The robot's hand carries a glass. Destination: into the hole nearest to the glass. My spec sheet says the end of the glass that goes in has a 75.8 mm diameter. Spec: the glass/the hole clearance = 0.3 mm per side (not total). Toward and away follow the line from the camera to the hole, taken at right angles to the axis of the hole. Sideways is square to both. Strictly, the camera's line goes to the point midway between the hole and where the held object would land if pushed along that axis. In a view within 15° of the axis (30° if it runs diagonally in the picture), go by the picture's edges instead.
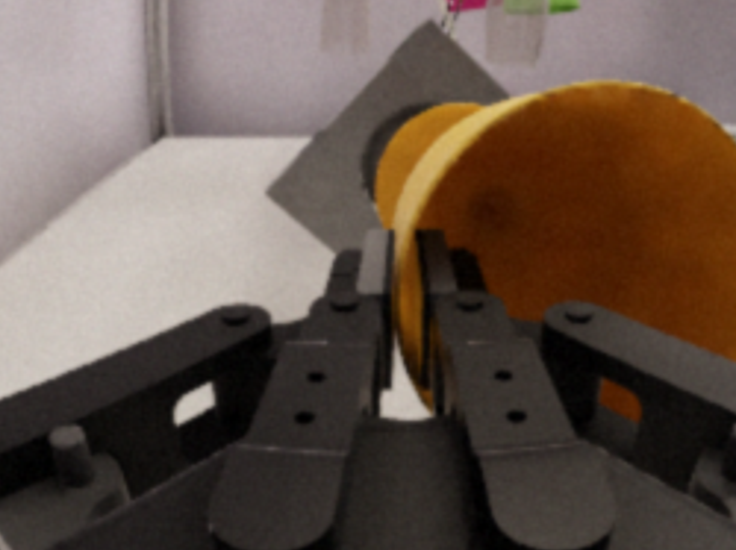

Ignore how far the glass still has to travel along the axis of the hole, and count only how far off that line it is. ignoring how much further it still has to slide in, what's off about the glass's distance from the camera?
it's too close

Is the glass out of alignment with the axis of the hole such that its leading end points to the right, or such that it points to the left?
left

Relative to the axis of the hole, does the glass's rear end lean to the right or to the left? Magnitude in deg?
right, 5°

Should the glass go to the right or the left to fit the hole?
It should go to the left.

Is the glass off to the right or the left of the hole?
It's off to the right.

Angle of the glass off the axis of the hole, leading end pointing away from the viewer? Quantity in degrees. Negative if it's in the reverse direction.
9

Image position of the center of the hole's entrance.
x=428, y=169

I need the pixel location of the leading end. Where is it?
x=460, y=188

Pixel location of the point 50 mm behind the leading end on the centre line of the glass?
x=484, y=205

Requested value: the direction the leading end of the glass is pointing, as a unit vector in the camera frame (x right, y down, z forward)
[-0.05, -0.01, 1.00]

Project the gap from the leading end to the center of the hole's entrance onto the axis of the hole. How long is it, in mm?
Unclear from this far: about 57 to 95 mm. A closer look would settle it.

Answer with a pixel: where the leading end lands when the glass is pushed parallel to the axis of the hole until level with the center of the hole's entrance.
x=437, y=145
